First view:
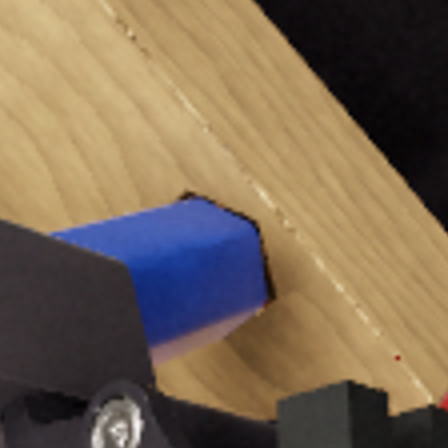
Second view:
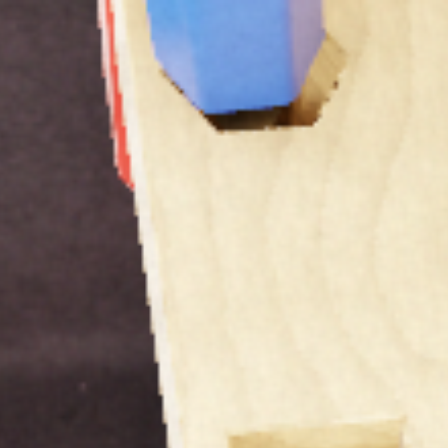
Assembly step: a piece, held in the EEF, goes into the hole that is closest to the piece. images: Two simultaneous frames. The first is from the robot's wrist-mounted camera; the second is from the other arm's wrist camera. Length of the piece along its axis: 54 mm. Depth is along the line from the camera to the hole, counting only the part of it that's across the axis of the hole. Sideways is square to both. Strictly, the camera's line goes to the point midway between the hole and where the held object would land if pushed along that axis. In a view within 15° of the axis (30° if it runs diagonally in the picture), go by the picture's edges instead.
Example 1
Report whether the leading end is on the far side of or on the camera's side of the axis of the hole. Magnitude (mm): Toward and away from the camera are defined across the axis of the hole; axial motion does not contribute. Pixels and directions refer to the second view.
0 mm

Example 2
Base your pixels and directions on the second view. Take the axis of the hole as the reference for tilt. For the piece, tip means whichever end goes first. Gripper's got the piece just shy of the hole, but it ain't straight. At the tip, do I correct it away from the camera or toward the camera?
Toward

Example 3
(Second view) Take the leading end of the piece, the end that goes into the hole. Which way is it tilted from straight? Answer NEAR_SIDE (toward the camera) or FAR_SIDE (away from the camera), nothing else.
FAR_SIDE

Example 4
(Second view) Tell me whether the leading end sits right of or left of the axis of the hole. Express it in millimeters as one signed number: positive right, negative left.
-1
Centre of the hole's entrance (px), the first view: [206, 264]
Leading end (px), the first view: [209, 268]
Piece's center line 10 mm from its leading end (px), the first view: [163, 283]
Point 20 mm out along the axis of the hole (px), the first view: [124, 328]
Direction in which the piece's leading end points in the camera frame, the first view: [0.52, -0.11, 0.85]
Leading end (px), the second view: [239, 45]
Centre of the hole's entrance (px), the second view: [254, 65]
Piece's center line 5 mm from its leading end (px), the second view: [236, 15]
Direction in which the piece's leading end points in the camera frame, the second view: [-0.04, 0.26, 0.96]
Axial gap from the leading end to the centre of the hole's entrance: 2 mm
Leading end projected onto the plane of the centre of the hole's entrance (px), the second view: [239, 61]
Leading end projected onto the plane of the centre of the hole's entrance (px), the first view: [217, 262]
